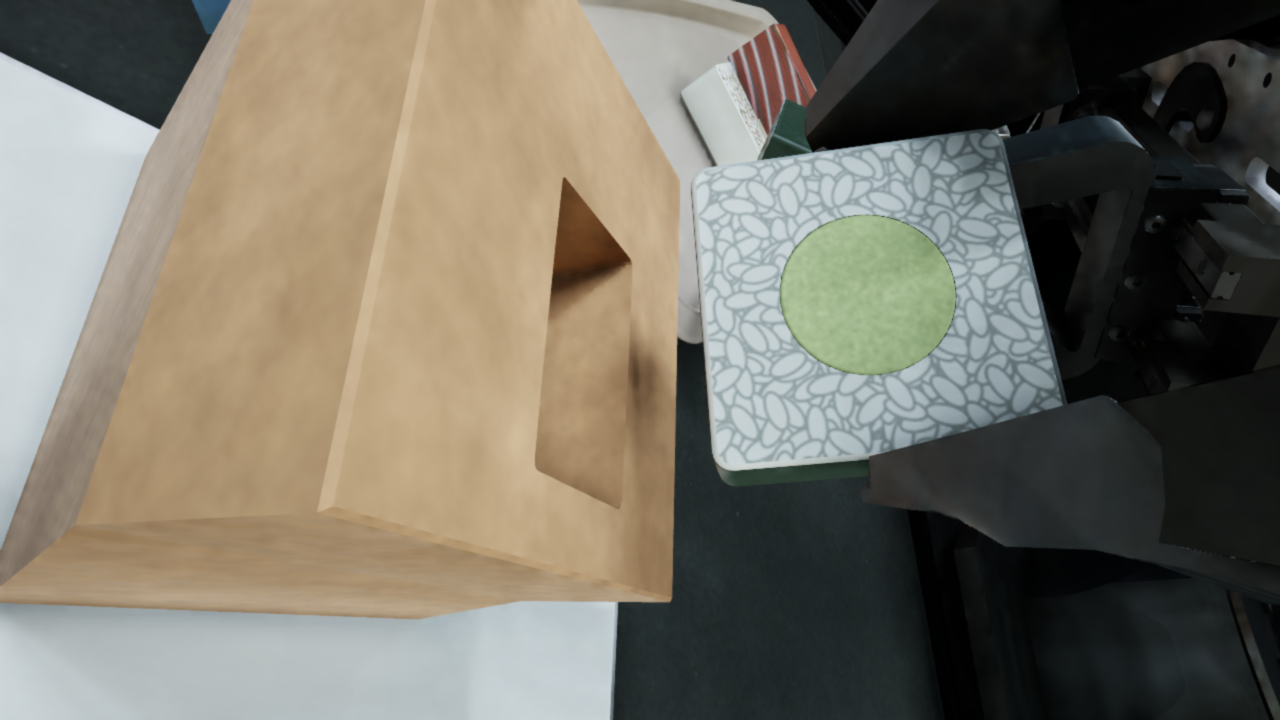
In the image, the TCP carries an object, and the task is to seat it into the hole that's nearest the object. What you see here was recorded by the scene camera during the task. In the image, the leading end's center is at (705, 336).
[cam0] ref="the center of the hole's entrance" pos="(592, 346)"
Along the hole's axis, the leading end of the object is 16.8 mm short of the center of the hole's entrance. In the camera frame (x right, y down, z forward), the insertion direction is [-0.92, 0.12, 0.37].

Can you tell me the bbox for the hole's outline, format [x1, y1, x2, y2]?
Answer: [533, 173, 633, 511]
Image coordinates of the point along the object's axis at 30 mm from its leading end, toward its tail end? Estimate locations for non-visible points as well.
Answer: (949, 313)
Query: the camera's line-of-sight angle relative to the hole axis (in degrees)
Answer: 65°
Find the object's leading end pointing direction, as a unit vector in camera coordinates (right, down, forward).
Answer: [-0.99, 0.09, 0.13]
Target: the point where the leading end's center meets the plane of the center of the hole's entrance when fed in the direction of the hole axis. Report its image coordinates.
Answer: (587, 352)
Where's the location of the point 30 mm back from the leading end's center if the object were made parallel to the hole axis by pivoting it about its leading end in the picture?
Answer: (959, 302)
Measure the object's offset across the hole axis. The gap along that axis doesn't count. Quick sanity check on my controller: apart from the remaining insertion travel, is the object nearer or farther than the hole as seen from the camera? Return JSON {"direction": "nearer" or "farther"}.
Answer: {"direction": "nearer"}
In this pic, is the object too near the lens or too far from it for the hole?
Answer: Too near
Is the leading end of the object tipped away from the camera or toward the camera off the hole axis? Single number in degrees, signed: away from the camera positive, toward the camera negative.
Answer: -14
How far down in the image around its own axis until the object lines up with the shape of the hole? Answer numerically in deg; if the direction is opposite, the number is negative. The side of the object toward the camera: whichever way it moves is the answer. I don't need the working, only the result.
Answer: -9
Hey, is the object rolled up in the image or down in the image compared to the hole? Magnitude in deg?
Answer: Down, 9°
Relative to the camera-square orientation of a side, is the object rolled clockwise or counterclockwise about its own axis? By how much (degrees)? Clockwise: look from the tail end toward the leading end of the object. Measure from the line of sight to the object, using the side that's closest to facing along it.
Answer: Clockwise, 17°
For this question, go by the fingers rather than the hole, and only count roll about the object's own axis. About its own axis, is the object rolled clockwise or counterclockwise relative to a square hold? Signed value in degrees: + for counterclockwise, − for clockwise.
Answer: 10
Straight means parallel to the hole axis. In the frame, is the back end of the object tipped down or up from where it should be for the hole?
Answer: down
